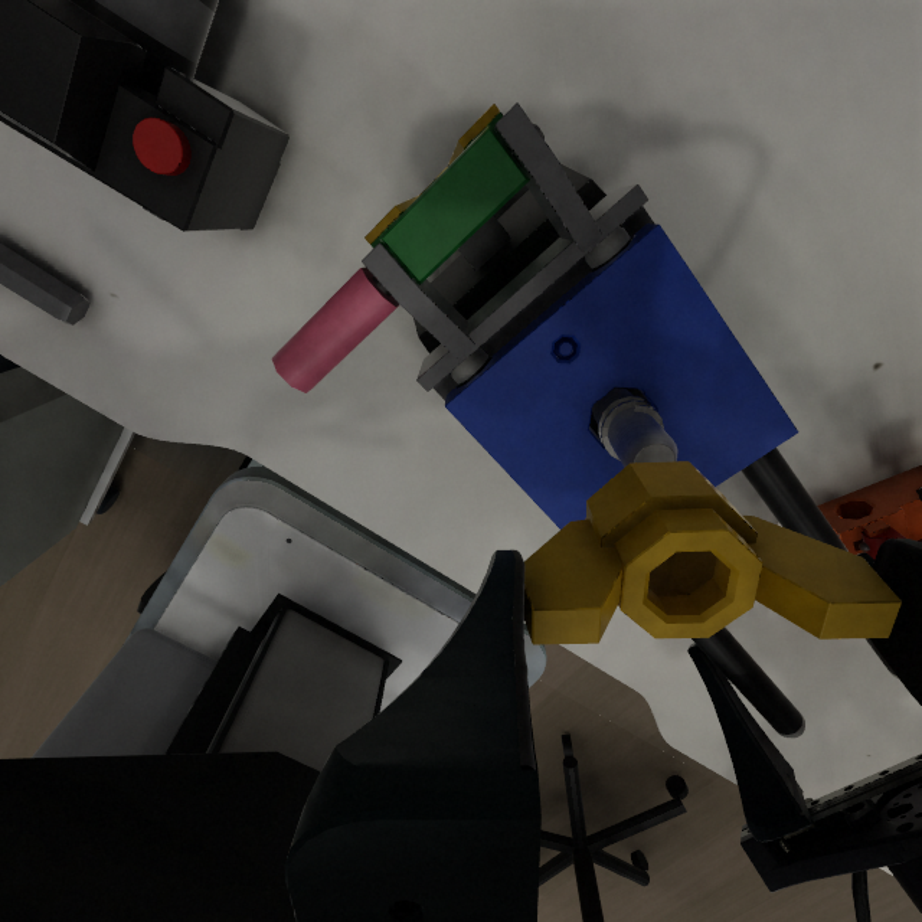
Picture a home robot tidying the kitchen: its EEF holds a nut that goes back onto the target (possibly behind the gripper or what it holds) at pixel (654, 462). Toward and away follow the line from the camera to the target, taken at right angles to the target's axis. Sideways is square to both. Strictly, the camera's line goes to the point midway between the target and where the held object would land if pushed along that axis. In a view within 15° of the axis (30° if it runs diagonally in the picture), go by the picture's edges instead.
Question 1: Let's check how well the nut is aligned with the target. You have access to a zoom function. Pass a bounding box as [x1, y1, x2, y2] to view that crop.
[570, 440, 850, 720]
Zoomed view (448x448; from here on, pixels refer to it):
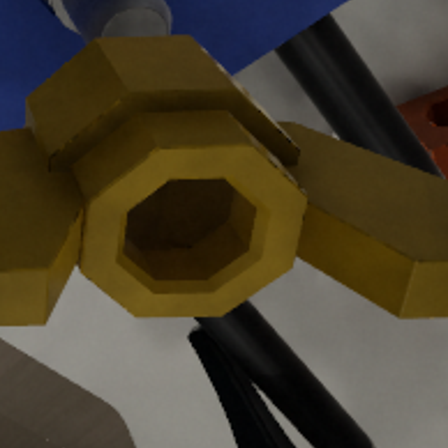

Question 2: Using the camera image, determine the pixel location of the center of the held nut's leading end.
(130, 130)

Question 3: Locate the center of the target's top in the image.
(134, 36)

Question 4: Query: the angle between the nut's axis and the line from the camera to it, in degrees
35

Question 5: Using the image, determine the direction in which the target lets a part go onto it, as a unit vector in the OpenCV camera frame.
[0.02, -0.42, 0.91]

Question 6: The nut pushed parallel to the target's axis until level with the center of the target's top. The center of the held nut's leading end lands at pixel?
(92, 67)

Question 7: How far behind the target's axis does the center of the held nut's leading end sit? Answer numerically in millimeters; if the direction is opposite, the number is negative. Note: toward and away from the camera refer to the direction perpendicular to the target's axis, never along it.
1
